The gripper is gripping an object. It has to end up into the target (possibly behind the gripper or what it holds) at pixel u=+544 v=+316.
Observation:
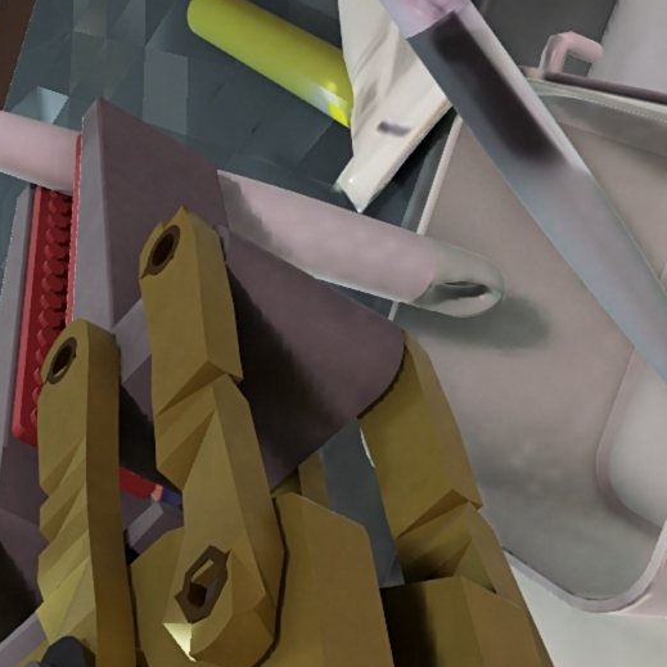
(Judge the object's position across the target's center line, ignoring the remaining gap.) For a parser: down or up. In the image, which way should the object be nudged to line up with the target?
down
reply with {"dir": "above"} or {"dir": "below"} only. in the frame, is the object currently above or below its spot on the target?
{"dir": "above"}
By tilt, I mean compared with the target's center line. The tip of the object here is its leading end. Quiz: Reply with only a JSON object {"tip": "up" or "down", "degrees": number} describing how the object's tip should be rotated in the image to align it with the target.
{"tip": "up", "degrees": 3}
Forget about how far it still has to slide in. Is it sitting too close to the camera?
No
